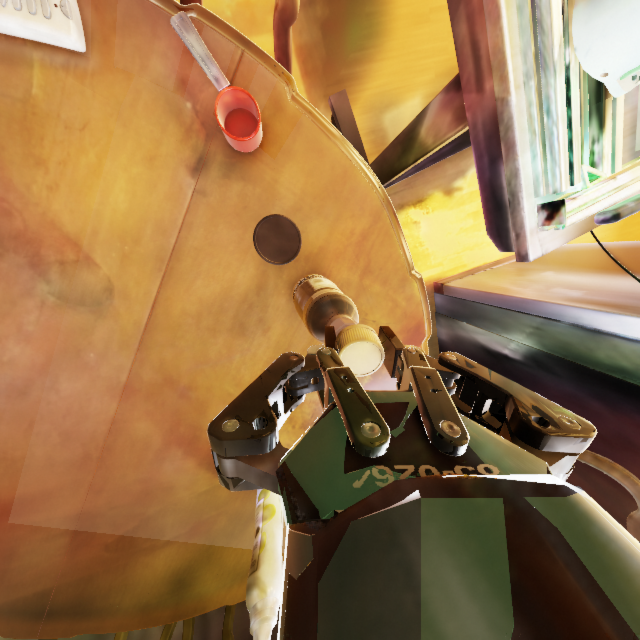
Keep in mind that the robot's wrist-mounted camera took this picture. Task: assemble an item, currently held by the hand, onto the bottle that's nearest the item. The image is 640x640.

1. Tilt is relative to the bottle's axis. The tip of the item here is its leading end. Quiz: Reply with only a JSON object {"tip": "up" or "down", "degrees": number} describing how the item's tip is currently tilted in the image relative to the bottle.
{"tip": "up", "degrees": 12}
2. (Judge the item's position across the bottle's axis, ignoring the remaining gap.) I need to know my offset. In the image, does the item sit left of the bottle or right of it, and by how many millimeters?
Right of it, 3.5 mm
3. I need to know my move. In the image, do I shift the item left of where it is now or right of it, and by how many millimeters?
Left of it, 3.5 mm
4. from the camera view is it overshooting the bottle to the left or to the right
to the right
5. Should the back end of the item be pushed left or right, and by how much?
Right, 9°
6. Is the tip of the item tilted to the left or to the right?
The tip is tilted to the right.
